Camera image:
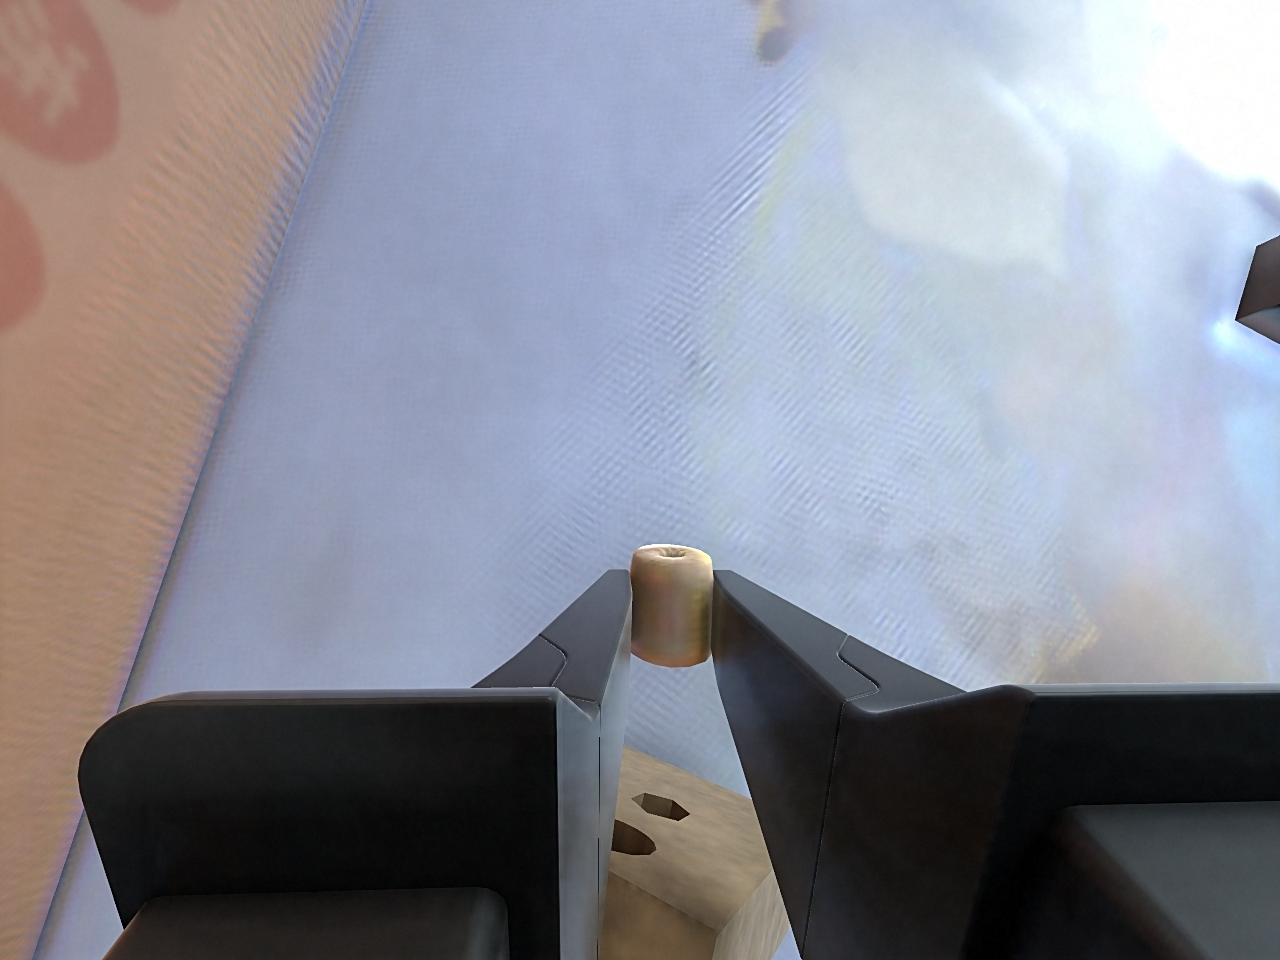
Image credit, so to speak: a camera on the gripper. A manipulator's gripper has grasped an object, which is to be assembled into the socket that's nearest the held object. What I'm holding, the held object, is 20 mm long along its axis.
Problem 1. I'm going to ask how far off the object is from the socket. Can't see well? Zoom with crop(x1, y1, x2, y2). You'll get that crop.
crop(360, 420, 870, 930)
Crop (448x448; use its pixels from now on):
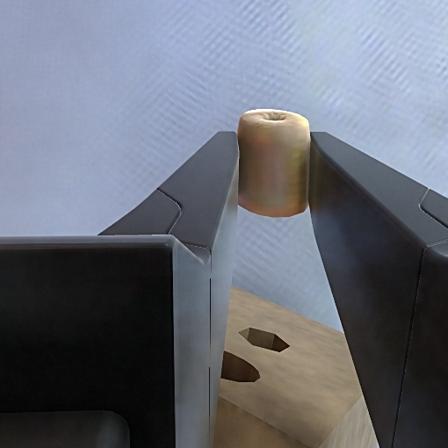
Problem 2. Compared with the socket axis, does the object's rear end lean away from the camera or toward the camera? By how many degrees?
Toward, 26 degrees
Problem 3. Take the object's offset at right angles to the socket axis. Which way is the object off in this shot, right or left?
It's off to the right.
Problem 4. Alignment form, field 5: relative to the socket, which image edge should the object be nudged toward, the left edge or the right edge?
Left edge
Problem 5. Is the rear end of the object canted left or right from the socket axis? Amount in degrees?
Left, 10 degrees
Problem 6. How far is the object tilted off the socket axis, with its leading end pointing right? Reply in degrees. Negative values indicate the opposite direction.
10
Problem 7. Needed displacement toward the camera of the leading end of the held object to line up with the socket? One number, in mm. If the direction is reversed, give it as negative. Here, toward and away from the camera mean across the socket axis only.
1
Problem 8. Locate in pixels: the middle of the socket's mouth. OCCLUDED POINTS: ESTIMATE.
(219,362)
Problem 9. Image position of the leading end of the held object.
(270,202)
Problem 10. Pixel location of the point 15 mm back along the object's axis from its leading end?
(272,138)
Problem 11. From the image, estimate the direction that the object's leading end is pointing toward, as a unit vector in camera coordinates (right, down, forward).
[-0.03, 0.97, 0.26]
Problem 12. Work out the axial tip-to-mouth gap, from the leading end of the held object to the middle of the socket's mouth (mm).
33 mm
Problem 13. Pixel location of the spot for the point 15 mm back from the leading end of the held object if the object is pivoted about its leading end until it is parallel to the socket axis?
(286,134)
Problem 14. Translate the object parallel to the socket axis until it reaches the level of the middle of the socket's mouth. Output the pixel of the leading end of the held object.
(231,364)
